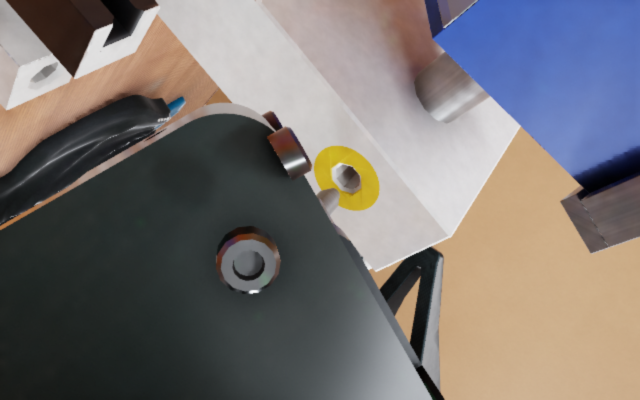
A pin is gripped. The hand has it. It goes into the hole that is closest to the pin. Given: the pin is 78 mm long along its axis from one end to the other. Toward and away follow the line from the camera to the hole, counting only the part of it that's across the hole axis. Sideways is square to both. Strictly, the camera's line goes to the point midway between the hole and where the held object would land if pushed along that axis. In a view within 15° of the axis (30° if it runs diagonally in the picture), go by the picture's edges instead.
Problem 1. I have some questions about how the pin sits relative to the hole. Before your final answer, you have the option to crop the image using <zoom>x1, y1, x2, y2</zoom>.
<zoom>300, 140, 400, 240</zoom>
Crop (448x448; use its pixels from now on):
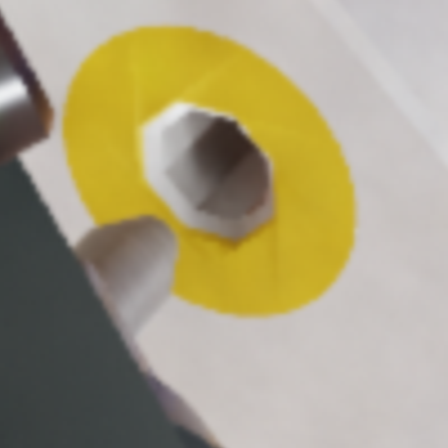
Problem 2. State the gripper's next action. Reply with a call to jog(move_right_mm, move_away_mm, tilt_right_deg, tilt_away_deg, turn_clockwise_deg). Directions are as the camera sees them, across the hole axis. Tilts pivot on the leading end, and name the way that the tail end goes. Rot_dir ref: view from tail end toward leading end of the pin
jog(-0.5, 0.0, -1, 2, 0)
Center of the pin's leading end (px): (155, 236)
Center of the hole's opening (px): (206, 174)
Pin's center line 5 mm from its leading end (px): (123, 271)
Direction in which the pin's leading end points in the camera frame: [0.49, -0.52, 0.70]
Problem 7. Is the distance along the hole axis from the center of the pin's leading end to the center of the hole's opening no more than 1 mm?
No
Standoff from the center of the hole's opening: 0.0087 m
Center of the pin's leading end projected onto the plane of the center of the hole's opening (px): (211, 179)
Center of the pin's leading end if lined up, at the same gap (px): (150, 232)
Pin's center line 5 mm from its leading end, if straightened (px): (121, 271)
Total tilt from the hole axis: 2°
